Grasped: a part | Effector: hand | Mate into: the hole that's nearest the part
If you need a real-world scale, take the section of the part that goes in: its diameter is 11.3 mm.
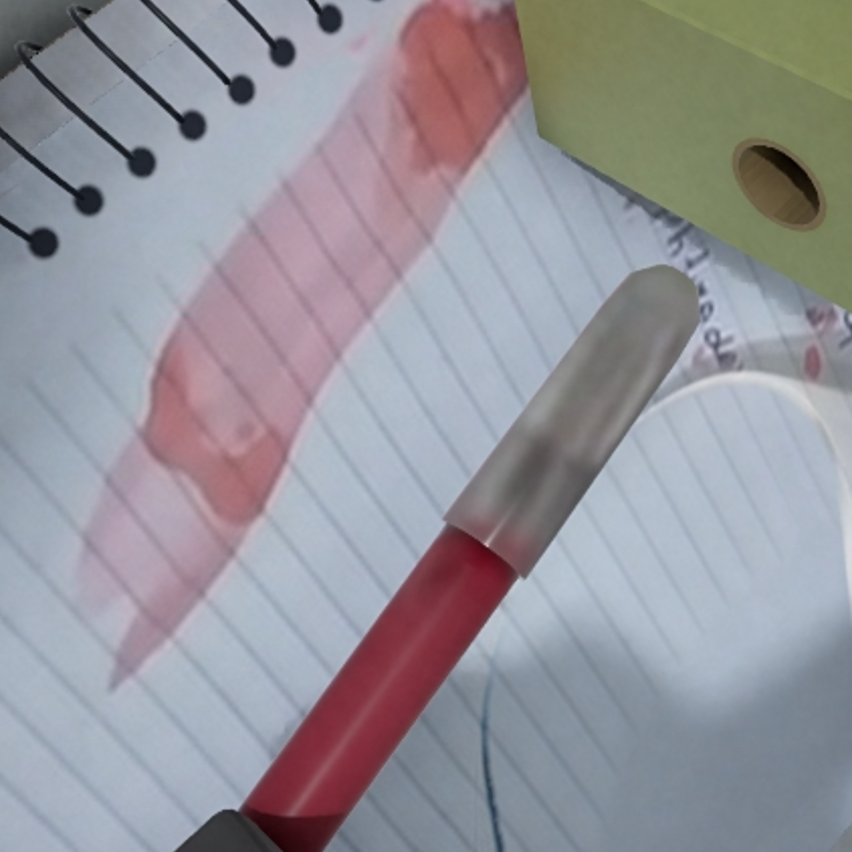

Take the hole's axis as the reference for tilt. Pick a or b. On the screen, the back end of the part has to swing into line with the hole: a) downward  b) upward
b
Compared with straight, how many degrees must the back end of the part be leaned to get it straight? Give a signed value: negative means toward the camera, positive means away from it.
-7°
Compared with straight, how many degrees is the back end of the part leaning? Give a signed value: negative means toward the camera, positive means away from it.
+7°
